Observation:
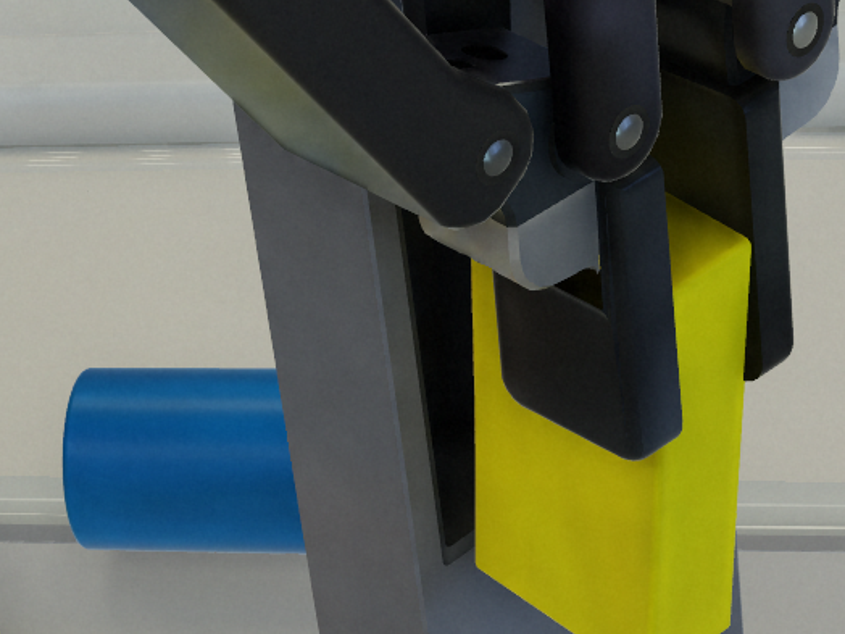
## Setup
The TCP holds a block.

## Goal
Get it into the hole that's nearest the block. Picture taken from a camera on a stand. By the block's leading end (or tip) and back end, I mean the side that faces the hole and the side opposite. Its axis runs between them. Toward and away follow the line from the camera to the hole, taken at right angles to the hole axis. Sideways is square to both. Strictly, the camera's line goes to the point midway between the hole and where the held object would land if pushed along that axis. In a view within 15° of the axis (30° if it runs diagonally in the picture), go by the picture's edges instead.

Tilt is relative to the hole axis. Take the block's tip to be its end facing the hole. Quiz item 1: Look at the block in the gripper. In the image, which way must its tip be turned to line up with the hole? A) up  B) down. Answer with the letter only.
B
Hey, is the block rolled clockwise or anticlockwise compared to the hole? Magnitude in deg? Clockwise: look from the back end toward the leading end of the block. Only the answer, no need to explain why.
Clockwise, 2°
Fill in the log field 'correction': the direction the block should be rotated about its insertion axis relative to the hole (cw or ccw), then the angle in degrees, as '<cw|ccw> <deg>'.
ccw 2
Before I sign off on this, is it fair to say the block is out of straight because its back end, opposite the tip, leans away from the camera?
Yes
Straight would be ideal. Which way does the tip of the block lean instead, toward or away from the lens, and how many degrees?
Toward the lens, 4°
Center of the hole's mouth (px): (476, 309)
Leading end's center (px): (513, 355)
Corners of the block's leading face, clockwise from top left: (466, 184), (557, 127), (556, 510), (472, 568)
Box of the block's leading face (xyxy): [466, 127, 557, 568]
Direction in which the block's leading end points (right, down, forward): [-0.64, -0.41, 0.65]
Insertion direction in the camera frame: [-0.63, -0.34, 0.70]
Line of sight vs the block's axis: 58°
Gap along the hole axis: 8.1 mm
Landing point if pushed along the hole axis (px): (465, 329)
